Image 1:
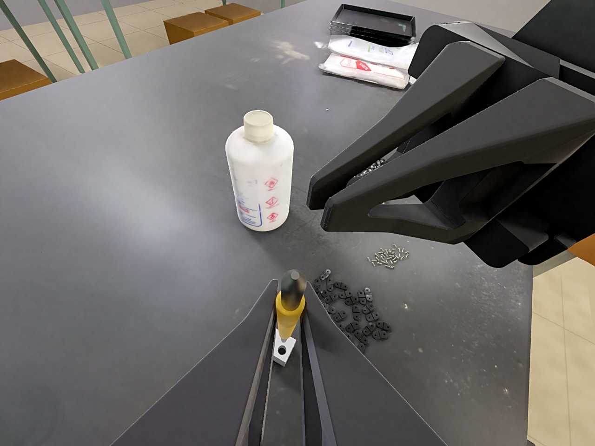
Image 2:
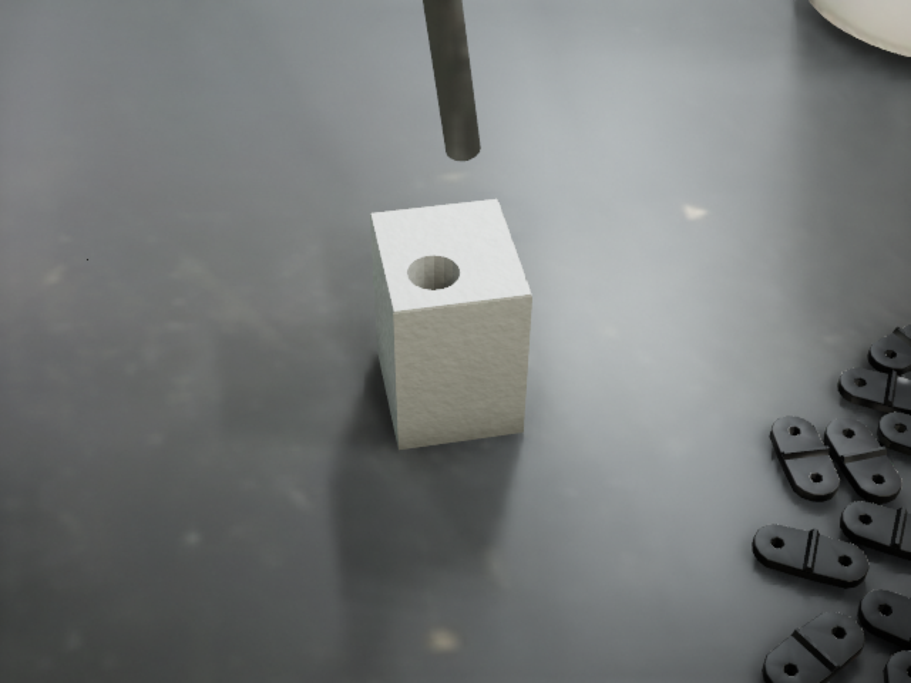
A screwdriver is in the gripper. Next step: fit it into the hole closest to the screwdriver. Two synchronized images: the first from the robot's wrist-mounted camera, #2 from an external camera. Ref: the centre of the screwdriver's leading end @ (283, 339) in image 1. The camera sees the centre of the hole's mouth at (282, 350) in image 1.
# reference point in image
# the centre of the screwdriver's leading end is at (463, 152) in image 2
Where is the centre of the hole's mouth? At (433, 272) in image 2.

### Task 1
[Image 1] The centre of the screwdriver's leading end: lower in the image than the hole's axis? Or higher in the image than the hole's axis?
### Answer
Higher
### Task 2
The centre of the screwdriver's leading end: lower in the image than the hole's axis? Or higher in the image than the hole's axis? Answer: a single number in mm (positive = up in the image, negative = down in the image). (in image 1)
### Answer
6.5
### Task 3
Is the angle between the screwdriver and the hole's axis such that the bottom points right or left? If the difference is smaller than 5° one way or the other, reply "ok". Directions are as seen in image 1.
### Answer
ok
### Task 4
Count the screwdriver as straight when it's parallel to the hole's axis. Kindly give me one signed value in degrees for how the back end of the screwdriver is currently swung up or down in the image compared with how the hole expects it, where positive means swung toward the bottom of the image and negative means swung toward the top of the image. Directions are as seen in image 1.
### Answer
+8°
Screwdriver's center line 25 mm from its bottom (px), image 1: (284, 338)
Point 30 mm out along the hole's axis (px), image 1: (283, 345)
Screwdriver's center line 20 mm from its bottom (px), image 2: (451, 63)
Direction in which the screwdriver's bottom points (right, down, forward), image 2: [0.11, 0.67, 0.73]
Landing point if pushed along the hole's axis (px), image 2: (462, 261)
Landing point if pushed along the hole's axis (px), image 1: (283, 344)
